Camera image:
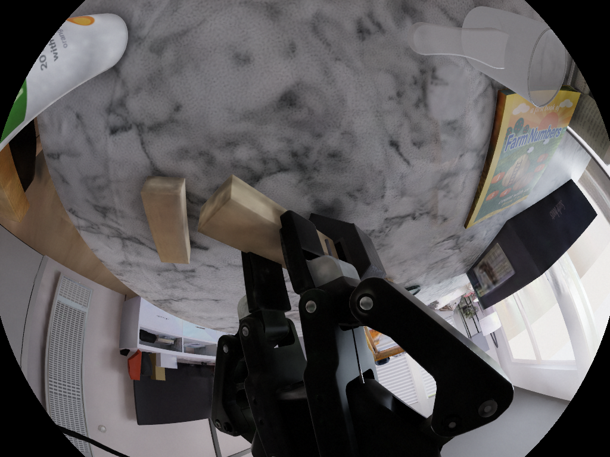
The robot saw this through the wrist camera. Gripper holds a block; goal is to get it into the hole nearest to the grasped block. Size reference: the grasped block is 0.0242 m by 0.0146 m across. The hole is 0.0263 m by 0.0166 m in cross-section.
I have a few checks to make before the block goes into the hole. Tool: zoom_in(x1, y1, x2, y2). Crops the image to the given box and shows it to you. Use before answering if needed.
zoom_in(180, 130, 390, 340)
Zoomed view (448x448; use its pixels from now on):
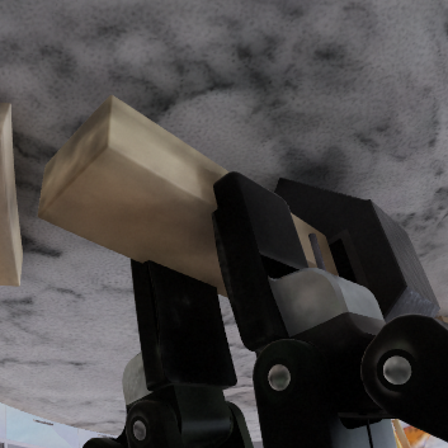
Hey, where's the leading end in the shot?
(298, 275)
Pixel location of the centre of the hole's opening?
(312, 282)
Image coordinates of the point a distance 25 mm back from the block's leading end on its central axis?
(242, 247)
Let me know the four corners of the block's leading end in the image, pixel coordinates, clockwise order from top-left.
(262, 273), (325, 235), (339, 277), (271, 315)
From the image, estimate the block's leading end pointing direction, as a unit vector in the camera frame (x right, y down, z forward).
[0.62, 0.39, 0.68]
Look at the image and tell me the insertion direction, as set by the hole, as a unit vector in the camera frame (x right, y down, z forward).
[0.61, 0.38, 0.70]
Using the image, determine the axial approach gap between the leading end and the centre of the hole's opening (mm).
3.5 mm
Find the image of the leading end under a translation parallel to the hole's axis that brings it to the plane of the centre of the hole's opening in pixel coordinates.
(305, 279)
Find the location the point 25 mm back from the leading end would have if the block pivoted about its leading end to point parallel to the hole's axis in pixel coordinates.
(242, 248)
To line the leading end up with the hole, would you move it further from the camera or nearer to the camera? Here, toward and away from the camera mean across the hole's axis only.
nearer
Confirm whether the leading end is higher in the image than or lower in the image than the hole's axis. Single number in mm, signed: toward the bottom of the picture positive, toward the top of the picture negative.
-0.1
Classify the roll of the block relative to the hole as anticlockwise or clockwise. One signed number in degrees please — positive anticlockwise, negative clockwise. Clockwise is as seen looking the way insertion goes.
0
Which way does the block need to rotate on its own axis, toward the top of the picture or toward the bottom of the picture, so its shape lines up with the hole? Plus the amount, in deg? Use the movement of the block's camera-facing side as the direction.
0°
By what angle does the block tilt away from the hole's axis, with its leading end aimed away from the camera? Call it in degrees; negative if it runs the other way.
-1
